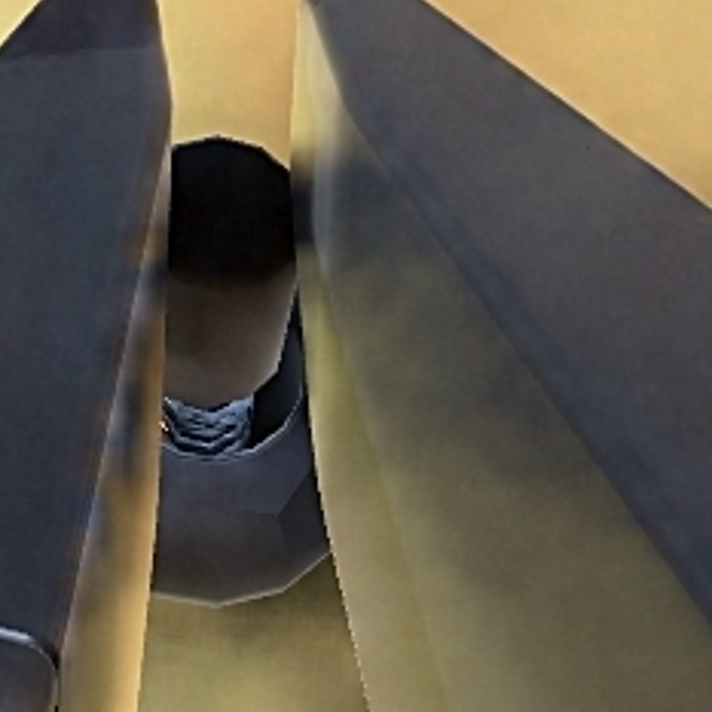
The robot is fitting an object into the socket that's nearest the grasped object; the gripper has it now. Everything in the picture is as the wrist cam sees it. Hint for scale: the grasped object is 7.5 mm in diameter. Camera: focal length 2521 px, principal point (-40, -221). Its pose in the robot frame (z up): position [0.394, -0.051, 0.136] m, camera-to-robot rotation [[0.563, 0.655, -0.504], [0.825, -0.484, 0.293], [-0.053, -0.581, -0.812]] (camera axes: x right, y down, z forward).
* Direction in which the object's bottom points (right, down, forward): [0.01, 0.61, 0.79]
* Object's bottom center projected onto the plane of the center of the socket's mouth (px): (200, 370)

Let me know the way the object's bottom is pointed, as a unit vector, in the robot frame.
[0.01, -0.05, -1.00]
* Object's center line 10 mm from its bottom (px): (216, 236)
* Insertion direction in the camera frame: [0.05, 0.58, 0.81]
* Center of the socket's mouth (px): (209, 364)
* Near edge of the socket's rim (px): (203, 454)

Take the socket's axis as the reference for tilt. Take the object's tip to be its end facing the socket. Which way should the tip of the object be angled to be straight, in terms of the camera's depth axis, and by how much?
Away from the camera, 2°

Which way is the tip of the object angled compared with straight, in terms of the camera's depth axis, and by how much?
Toward the camera, 2°
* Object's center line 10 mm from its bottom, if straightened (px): (208, 244)

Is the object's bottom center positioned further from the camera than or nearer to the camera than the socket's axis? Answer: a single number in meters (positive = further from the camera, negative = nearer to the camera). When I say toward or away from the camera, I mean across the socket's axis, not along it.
0.000
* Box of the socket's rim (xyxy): [116, 277, 302, 455]

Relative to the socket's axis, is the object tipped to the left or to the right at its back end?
Right

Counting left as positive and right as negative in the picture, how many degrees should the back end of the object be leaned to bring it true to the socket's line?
2°
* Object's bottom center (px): (202, 335)
